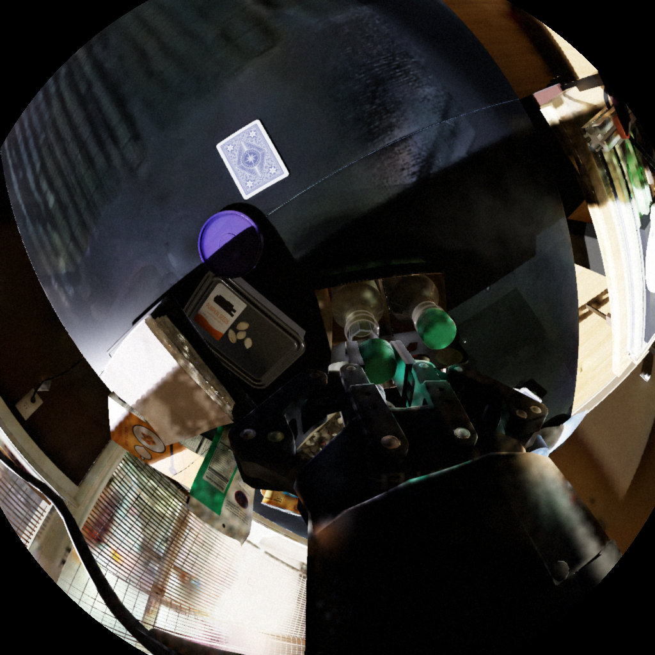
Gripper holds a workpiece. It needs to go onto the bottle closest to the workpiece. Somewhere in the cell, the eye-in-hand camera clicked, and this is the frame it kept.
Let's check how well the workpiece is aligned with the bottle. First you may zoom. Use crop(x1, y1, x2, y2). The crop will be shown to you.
crop(320, 290, 420, 390)
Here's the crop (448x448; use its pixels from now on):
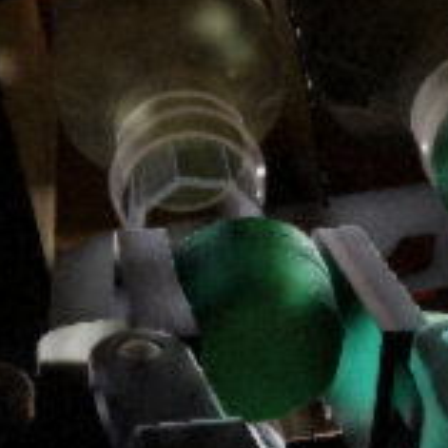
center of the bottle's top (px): [197, 237]
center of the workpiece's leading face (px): [240, 283]
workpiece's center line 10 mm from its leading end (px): [251, 328]
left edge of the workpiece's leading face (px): [158, 300]
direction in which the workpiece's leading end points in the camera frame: [-0.01, -0.56, 0.83]
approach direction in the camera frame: [0.04, -0.43, 0.90]
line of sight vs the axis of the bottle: 30°
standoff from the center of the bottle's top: 4.7 mm
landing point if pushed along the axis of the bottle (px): [237, 267]

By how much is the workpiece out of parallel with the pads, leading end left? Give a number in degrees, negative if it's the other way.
0

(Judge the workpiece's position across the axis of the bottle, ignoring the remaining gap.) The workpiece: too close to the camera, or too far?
Too far

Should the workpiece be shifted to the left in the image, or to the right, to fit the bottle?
It should be shifted to the left.

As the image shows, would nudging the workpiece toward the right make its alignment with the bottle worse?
Yes

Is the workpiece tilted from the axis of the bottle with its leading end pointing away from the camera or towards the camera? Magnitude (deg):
9° towards

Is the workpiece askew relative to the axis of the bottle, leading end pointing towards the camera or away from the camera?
towards
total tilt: 9°
